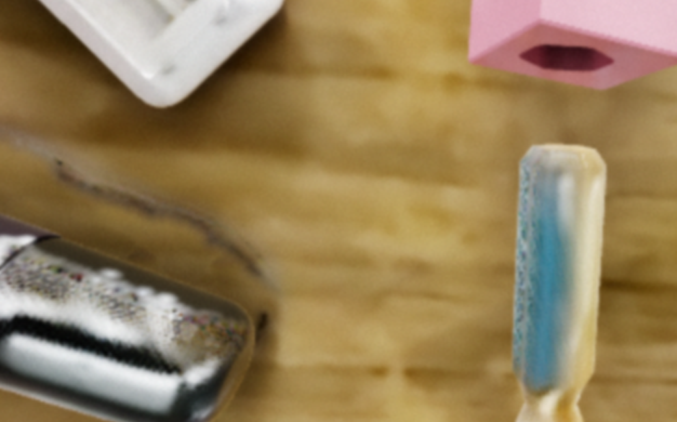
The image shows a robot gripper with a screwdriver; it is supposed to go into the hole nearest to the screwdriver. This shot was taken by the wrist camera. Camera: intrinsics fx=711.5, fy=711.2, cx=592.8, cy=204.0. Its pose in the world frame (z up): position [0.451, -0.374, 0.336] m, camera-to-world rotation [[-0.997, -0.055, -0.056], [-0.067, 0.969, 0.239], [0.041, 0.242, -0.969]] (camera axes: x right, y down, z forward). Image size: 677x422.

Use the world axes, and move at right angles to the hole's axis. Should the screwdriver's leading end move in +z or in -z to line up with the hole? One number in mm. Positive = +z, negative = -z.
-3.9

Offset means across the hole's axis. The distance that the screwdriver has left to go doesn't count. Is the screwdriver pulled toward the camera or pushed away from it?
pulled

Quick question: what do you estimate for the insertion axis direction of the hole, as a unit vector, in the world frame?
[0.00, -0.95, -0.32]

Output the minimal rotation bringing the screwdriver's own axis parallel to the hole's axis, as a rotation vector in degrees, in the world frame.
[15, 0, 0]

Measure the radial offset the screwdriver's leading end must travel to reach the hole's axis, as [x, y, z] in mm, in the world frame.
[0.3, 1.3, -3.9]

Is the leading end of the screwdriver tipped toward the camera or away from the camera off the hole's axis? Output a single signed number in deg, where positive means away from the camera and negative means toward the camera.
-15

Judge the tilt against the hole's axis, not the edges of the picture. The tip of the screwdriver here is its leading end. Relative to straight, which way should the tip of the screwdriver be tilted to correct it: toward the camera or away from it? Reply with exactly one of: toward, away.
away

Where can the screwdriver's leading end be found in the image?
(564, 144)

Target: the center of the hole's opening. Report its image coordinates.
(566, 58)

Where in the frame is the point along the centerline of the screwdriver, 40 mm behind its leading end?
(552, 381)

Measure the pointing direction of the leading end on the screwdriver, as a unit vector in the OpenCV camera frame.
[0.06, -0.98, -0.18]

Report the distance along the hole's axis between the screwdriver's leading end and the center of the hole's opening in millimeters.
15.1 mm

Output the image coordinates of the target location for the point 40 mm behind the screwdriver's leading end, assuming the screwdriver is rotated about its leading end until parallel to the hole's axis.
(550, 401)

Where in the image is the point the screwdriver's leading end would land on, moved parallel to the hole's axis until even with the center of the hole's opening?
(569, 51)

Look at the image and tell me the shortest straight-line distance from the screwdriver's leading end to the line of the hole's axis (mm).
4.1 mm
